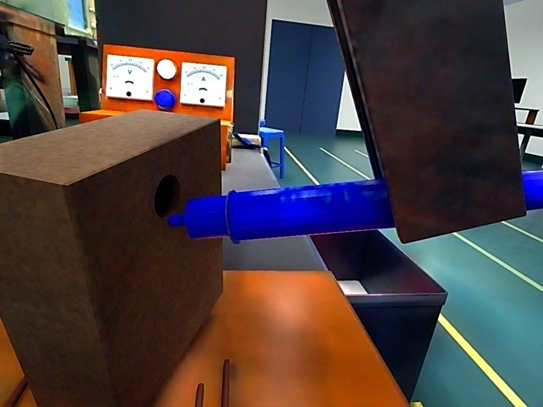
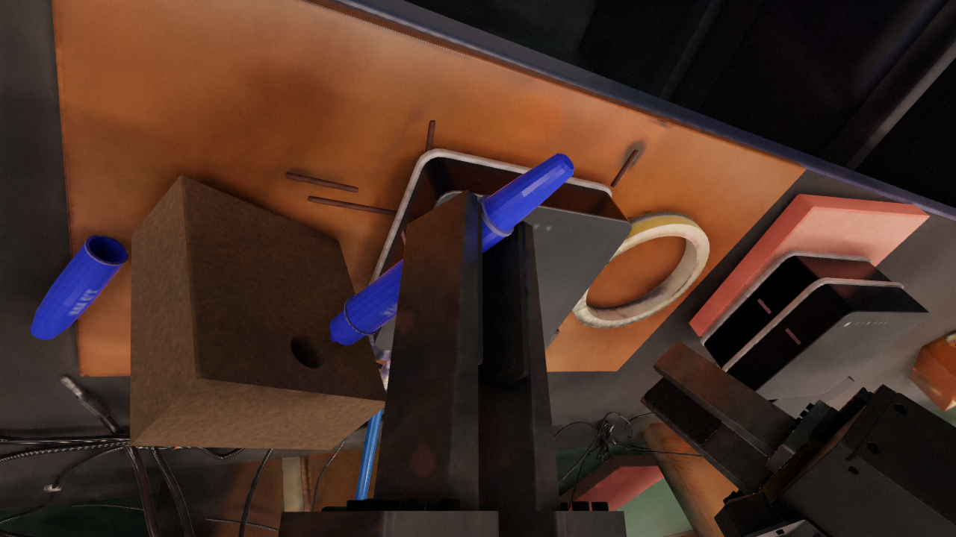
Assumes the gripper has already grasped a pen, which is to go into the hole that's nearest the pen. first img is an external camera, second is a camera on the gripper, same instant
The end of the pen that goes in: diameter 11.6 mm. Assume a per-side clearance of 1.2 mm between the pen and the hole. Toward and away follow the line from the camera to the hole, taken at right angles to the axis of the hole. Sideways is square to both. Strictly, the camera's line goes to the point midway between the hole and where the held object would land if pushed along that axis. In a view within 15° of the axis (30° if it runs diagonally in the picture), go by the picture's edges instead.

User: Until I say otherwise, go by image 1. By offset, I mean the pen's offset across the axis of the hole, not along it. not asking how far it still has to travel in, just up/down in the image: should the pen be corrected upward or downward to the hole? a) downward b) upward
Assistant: b
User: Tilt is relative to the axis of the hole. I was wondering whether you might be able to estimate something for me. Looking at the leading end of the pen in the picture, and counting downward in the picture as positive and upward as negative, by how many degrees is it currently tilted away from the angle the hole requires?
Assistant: +15.6°
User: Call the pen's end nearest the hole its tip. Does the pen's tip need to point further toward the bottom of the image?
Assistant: No
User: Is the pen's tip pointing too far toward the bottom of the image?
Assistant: Yes
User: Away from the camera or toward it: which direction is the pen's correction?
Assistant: Away from the camera.
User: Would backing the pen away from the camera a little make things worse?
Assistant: No
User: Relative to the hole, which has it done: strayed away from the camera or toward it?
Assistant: toward
